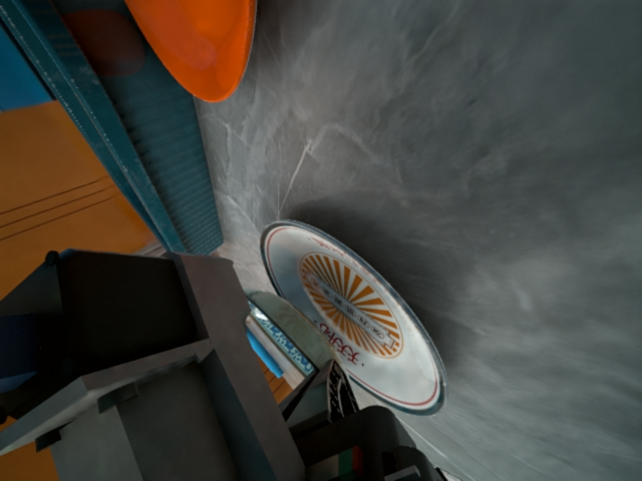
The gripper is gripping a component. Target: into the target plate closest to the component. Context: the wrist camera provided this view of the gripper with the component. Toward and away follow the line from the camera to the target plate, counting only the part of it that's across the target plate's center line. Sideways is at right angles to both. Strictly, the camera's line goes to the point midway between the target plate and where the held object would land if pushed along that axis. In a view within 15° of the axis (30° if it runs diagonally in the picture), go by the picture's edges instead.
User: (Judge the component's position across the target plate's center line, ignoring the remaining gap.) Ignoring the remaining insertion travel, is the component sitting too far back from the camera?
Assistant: Yes.
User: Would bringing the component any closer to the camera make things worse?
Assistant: No
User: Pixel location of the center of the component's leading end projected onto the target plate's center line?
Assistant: x=321, y=328
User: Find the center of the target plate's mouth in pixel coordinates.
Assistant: x=330, y=320
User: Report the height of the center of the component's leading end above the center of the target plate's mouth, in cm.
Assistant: 0.96 cm
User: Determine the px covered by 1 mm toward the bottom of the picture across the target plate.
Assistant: 1.3
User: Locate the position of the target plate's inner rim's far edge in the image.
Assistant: x=309, y=338
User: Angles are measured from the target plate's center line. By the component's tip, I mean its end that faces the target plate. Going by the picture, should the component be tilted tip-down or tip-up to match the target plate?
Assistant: tip-down
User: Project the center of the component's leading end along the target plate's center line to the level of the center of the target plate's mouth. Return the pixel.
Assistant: x=314, y=322
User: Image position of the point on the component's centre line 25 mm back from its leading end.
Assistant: x=286, y=352
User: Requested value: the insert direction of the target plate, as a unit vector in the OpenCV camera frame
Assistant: [0.69, -0.52, 0.51]
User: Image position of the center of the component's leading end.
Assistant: x=307, y=329
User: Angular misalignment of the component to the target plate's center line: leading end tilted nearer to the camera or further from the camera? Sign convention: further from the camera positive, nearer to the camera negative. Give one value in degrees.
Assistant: -5
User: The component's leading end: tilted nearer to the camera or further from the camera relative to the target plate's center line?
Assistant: nearer
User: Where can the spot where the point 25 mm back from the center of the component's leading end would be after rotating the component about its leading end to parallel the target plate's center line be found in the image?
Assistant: x=285, y=350
